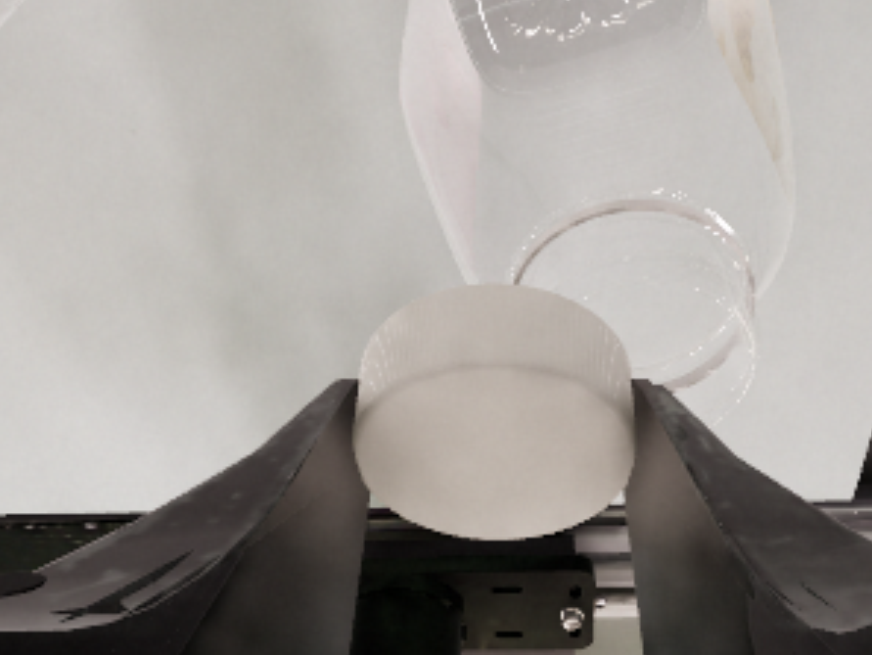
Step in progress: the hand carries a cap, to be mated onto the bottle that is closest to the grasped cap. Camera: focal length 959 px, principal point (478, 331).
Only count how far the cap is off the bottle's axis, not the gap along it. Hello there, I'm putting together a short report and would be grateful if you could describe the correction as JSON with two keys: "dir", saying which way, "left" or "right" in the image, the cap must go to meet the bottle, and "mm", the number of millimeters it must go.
{"dir": "right", "mm": 23.2}
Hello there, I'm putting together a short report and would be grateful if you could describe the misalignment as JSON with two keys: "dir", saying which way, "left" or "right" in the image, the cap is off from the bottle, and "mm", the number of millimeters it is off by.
{"dir": "left", "mm": 23.2}
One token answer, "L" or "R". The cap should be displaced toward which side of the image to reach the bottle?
R
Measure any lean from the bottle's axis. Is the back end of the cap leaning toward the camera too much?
No
